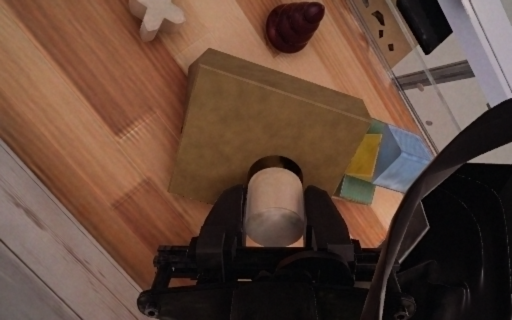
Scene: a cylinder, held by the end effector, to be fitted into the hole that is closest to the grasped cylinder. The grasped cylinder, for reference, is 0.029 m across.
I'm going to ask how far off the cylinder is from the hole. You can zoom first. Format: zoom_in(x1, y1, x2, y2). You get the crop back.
zoom_in(220, 140, 350, 270)
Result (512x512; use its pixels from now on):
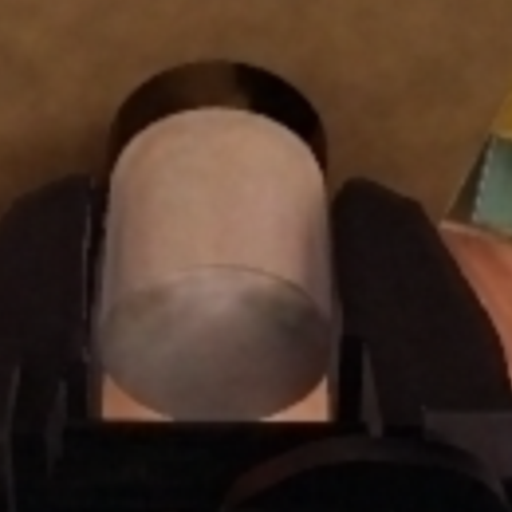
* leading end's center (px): [216, 186]
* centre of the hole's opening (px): [216, 156]
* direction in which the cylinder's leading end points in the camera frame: [0.04, -0.61, 0.79]
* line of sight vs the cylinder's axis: 42°
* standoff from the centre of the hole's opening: 4.3 mm
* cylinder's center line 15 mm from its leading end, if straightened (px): [214, 254]
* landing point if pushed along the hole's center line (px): [217, 169]
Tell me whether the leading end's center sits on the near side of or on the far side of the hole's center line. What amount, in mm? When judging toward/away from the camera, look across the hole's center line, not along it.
2.2 mm to the far side
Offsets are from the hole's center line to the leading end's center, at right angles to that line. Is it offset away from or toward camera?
Away
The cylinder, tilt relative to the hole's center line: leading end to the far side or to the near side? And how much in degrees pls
7° to the near side
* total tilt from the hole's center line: 7°
